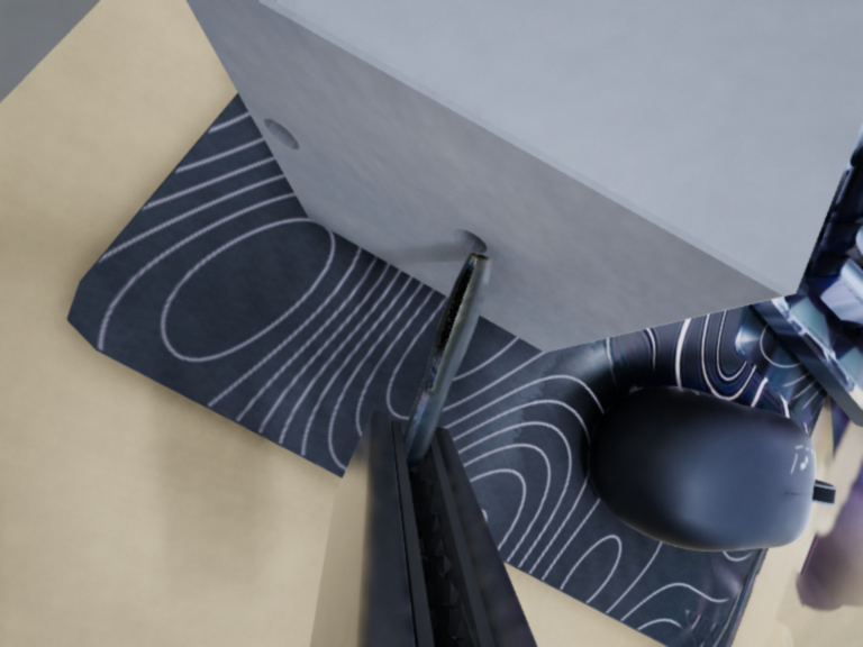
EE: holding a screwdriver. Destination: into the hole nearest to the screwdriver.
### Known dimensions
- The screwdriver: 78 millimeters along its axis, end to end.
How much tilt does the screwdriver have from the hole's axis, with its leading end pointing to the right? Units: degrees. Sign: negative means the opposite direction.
-10.0
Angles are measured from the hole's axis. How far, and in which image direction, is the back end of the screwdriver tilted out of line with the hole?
10.0° to the right
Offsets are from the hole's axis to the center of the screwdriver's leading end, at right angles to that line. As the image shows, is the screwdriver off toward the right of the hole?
Yes
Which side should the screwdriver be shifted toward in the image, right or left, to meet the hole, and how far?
Left, 3.6 mm
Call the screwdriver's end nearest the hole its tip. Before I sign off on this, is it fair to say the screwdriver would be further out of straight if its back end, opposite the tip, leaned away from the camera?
Yes
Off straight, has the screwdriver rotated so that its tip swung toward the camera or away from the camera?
Toward the camera
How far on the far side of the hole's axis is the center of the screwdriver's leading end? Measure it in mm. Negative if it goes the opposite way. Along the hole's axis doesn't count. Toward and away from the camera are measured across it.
-0.8
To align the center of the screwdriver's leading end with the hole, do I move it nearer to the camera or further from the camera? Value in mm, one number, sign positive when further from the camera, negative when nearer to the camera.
0.8
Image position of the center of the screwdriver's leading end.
[481, 256]
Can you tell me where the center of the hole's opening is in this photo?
[469, 241]
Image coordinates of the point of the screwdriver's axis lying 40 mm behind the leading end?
[413, 441]
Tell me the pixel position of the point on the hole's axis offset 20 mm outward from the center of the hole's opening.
[420, 325]
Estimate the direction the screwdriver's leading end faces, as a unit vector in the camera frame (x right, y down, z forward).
[0.34, -0.94, -0.06]
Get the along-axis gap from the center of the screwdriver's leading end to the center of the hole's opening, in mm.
2.0 mm
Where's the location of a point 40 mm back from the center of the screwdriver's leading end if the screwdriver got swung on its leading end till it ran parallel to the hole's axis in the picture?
[377, 438]
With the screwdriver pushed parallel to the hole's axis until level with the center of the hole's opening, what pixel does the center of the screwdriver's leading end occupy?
[486, 248]
